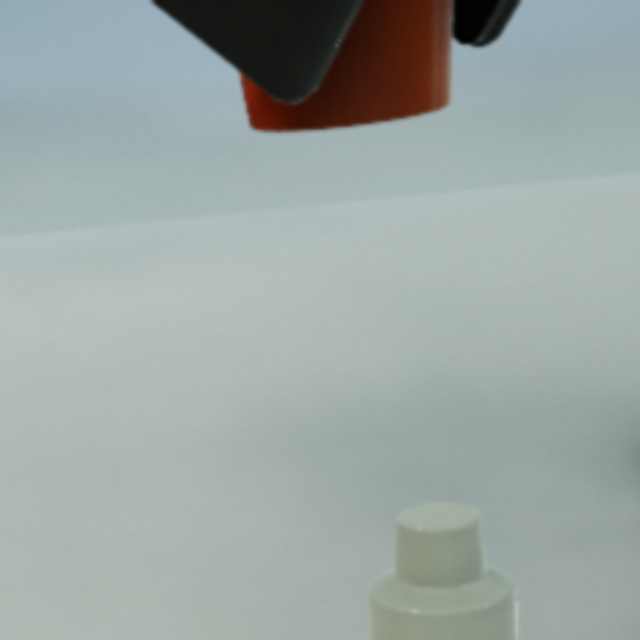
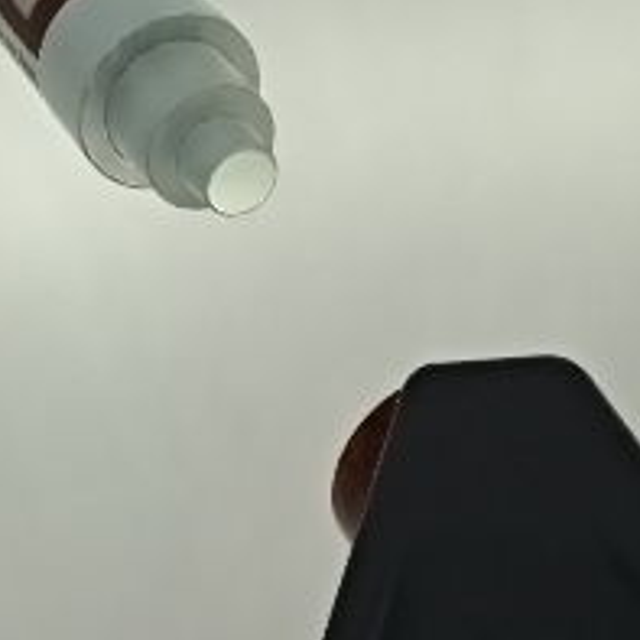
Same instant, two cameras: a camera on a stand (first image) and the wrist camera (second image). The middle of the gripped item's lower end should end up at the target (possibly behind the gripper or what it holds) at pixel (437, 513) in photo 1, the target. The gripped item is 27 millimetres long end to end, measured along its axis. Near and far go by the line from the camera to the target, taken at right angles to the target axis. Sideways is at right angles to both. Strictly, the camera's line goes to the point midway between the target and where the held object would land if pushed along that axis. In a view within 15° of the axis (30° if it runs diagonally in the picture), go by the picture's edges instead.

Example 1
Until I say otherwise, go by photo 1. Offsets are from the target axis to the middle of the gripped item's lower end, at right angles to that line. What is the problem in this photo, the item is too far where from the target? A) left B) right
A
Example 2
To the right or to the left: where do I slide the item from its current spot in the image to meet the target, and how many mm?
To the right, 4.8 mm
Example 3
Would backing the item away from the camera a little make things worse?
Yes
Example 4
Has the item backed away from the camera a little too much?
Yes
